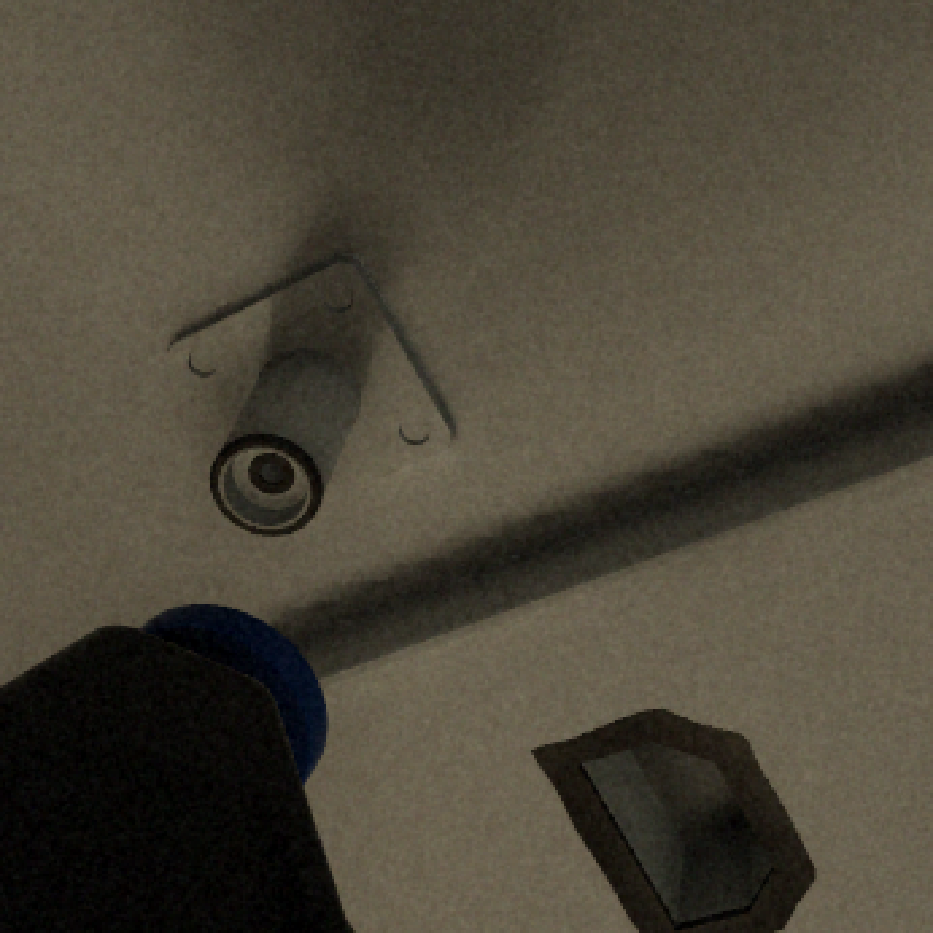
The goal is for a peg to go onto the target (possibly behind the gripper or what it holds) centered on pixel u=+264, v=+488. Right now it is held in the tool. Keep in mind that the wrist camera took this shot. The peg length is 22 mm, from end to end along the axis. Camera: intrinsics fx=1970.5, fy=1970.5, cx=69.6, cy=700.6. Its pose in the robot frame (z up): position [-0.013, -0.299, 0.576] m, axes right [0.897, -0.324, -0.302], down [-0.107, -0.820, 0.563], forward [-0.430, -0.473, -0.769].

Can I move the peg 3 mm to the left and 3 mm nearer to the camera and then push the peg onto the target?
No. Swing the peg's rear end 10 deg to the right and 3 deg further from the camera, pivoting on its leading end. Then make that move, and guide it straight on.
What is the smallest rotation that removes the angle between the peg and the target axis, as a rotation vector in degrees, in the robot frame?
[8, 6, 0]
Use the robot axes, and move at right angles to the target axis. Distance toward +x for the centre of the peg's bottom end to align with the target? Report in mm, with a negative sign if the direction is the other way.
-1
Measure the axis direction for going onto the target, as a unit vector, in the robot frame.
[0.00, 0.00, -1.00]
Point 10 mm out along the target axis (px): x=231, y=558
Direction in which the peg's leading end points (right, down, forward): [0.43, -0.45, 0.78]
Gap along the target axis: 22 mm
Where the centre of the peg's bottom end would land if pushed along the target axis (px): x=295, y=536
